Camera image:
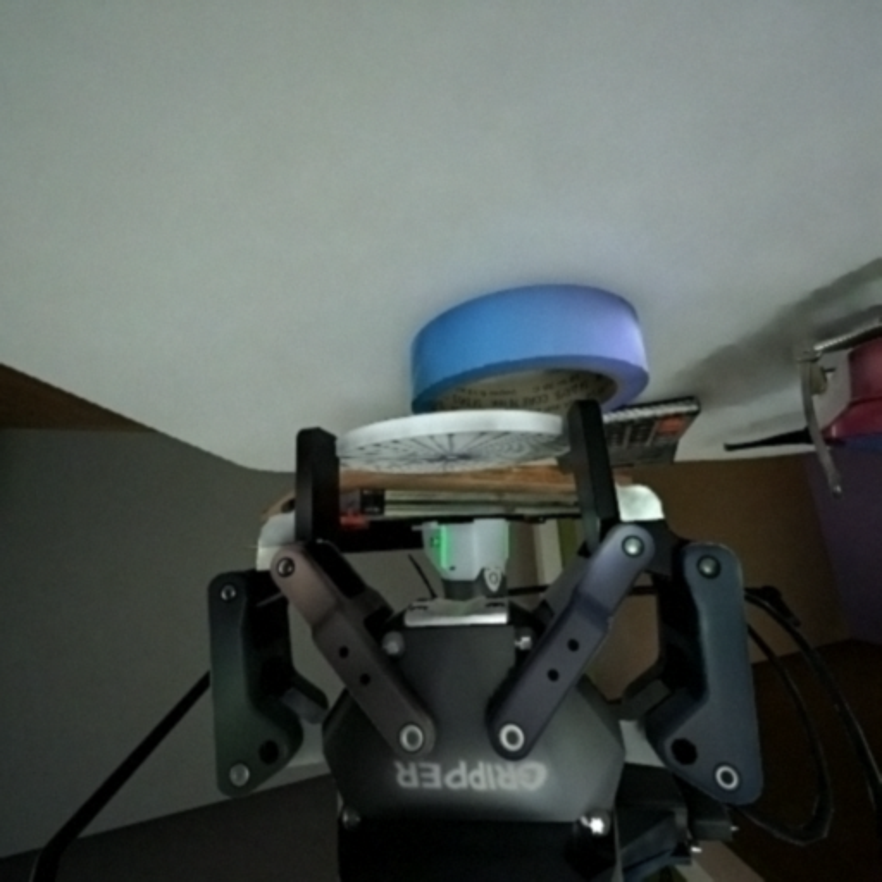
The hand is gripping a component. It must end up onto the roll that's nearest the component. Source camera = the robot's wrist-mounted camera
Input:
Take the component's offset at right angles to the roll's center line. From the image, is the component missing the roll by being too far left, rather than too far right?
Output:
Yes
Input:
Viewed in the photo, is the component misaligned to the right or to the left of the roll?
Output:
Left
